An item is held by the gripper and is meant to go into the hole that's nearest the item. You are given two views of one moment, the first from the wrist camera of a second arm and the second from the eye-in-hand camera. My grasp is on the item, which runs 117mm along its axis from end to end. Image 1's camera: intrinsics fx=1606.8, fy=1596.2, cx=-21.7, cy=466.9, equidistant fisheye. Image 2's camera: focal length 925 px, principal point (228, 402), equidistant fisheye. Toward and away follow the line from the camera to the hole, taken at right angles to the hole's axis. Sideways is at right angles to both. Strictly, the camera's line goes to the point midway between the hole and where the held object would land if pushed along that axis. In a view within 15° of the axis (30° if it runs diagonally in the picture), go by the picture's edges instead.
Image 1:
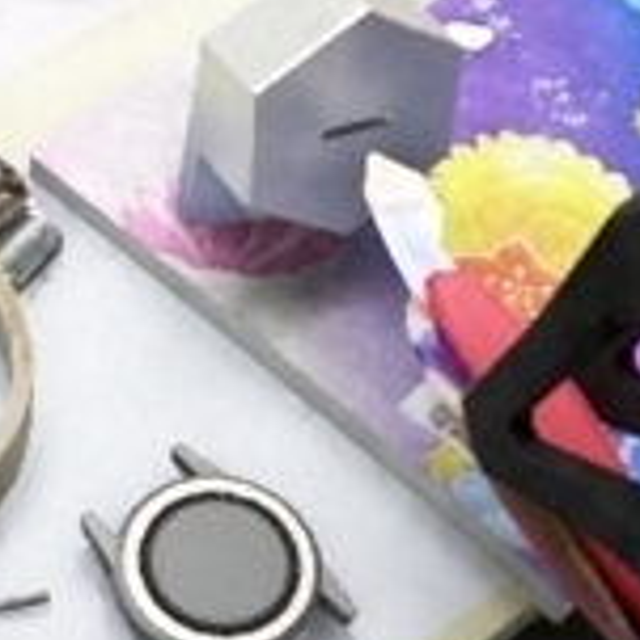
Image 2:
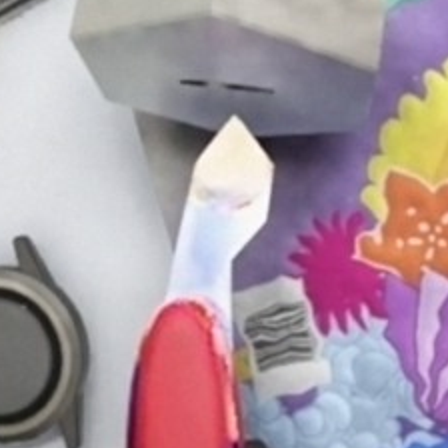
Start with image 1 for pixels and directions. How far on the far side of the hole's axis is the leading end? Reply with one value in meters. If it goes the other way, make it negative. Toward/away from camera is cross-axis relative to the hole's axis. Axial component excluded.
0.0049
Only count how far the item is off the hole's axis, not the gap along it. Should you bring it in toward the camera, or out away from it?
In toward the camera
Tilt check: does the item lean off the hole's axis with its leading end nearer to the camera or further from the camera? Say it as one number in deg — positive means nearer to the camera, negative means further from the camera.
15
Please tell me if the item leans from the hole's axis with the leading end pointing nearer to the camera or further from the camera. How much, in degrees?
nearer, 15 deg
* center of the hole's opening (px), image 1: (357, 126)
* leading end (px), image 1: (370, 154)
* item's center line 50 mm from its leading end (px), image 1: (504, 355)
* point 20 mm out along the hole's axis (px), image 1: (410, 182)
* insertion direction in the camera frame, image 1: [-0.33, -0.66, 0.67]
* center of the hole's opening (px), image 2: (226, 86)
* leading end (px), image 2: (235, 115)
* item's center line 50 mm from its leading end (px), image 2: (216, 405)
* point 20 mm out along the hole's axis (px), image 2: (207, 202)
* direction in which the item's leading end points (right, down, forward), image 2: [0.07, -0.96, -0.26]
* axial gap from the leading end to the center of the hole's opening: 0.0031 m
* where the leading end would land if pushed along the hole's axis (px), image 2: (238, 98)
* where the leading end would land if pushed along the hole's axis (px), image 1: (362, 146)
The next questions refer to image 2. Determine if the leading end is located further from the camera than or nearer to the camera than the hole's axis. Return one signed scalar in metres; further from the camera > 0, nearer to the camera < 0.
0.0048
